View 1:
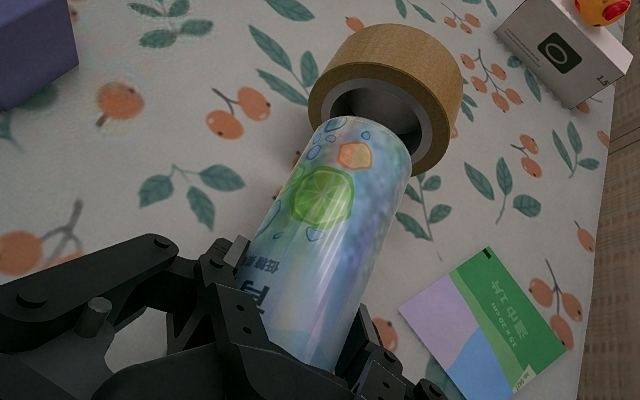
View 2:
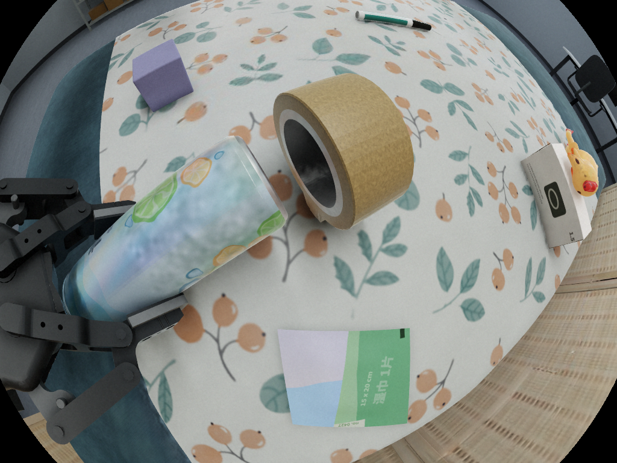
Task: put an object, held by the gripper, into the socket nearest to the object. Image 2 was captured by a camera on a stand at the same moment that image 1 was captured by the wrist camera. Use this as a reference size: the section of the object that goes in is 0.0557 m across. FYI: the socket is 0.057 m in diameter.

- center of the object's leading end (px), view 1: [364, 149]
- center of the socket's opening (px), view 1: [374, 128]
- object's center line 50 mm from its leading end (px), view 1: [327, 225]
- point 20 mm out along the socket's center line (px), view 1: [363, 151]
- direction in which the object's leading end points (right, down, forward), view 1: [0.41, -0.80, 0.44]
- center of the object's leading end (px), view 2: [264, 176]
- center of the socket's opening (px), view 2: [307, 164]
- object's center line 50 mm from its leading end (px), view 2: [187, 227]
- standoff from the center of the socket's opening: 26 mm
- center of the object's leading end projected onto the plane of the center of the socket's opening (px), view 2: [307, 154]
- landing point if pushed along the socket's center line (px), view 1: [379, 118]
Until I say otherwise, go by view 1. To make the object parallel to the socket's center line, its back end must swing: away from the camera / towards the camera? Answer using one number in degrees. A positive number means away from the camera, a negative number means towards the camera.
-6
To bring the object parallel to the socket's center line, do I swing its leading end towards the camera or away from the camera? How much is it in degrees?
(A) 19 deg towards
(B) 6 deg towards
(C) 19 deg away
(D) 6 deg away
D
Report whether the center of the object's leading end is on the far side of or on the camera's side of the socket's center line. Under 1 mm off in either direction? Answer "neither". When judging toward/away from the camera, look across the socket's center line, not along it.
camera's side
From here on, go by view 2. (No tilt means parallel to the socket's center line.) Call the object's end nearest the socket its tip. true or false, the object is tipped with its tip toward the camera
true
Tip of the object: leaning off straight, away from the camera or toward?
Toward
